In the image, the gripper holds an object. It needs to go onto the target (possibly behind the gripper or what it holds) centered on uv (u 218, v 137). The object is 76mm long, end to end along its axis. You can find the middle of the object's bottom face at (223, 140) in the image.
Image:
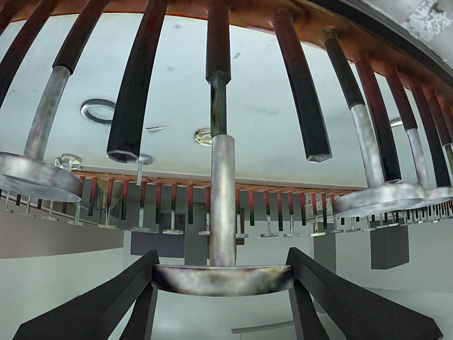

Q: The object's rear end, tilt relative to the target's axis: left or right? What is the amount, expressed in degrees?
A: 0 deg

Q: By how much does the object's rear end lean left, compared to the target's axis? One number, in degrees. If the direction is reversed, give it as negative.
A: 0

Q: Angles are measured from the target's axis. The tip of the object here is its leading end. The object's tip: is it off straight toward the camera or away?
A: Away, by 5°.

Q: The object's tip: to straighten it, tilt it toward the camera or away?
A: Toward, by 5°.

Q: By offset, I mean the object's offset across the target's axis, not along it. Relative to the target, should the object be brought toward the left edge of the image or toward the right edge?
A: It should be brought toward the left edge.

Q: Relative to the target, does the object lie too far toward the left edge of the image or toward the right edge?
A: It lies too far toward the right edge.

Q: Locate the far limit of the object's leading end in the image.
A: (223, 145)

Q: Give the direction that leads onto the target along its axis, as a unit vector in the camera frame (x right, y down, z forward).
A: [0.01, -0.95, 0.30]

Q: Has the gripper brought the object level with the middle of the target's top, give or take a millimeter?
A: yes

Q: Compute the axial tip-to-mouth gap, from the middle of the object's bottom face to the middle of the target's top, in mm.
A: 0.9

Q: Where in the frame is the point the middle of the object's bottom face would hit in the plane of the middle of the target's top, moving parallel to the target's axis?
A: (223, 138)

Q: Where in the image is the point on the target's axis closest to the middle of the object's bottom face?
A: (218, 138)

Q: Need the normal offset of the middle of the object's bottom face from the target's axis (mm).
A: 3.1
